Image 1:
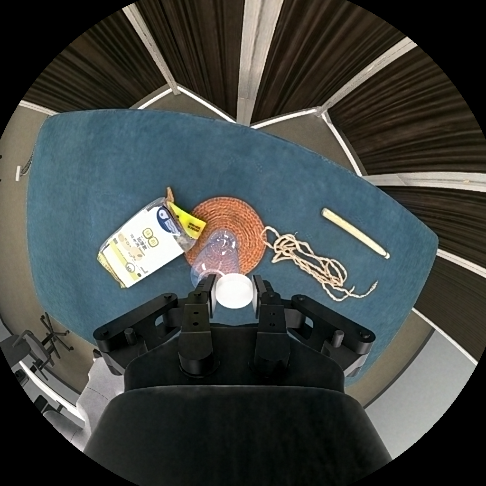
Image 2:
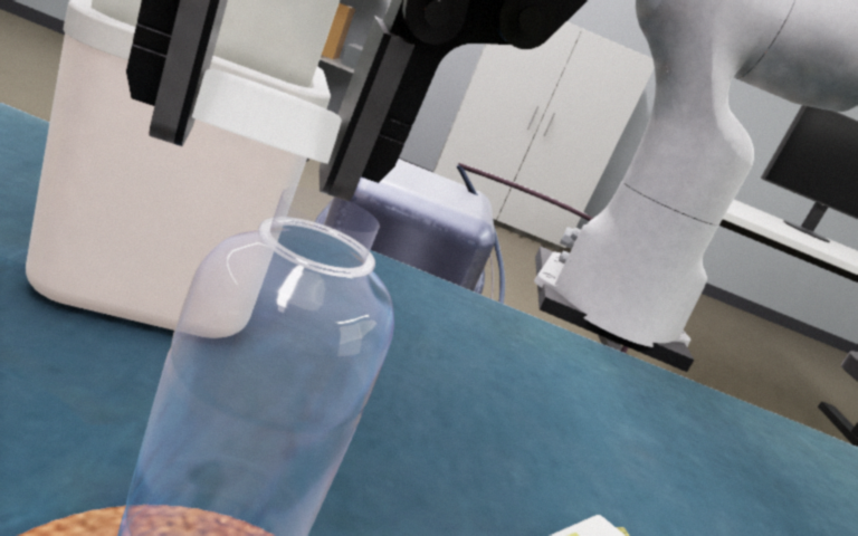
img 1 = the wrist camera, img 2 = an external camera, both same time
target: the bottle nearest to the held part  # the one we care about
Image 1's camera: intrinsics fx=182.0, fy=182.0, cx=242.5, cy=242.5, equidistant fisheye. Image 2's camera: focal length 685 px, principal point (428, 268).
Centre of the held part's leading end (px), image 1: (234, 287)
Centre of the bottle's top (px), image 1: (212, 283)
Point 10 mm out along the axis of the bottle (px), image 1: (211, 288)
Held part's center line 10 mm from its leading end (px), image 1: (234, 295)
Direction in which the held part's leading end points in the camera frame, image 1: [-0.03, -0.45, 0.89]
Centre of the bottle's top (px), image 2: (319, 243)
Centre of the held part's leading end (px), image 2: (261, 140)
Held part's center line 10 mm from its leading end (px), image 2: (274, 97)
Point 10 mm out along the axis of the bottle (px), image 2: (331, 207)
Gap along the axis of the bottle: 22.5 mm
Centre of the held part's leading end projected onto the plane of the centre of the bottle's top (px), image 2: (233, 230)
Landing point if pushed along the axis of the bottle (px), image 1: (234, 276)

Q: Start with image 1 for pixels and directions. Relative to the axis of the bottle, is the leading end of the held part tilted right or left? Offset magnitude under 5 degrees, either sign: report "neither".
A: neither

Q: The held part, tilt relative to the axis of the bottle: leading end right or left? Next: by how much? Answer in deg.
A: Left, 1 degree

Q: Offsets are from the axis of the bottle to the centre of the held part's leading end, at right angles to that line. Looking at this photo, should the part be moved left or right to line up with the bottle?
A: It should be moved left.

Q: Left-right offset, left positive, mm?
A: -20.1 mm

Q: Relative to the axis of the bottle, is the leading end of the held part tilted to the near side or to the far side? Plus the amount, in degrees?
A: Near side, 12 degrees

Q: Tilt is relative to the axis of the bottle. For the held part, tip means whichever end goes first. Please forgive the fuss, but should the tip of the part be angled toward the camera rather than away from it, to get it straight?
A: No

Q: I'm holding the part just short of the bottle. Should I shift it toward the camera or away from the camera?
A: I should shift it away from the camera.

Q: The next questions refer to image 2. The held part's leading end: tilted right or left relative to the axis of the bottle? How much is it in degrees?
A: Right, 1 degree

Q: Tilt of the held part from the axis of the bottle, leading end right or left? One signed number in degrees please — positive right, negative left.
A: 1
